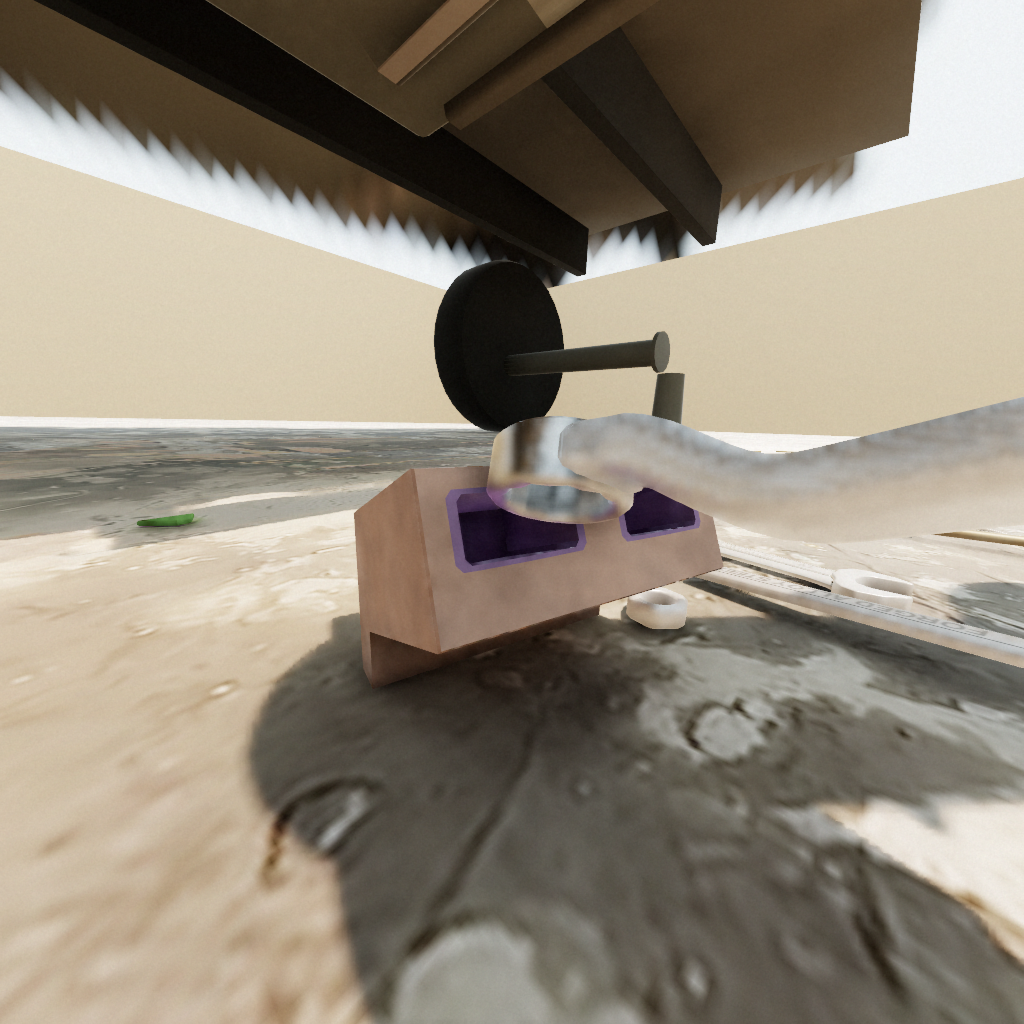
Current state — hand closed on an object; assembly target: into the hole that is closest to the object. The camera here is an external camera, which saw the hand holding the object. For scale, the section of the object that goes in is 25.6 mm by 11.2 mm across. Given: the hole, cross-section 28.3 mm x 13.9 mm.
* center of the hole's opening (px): (522, 522)
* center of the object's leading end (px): (521, 491)
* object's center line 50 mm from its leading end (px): (783, 394)
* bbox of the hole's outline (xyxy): [455, 485, 580, 567]
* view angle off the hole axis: 35 degrees

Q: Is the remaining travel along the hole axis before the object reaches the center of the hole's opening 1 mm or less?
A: yes
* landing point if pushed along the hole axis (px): (519, 492)
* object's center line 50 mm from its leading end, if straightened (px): (784, 393)

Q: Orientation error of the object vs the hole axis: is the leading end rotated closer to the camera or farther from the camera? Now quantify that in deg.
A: 0 degrees

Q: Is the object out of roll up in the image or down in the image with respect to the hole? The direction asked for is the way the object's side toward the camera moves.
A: up

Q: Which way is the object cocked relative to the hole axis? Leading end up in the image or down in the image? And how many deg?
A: 0 degrees
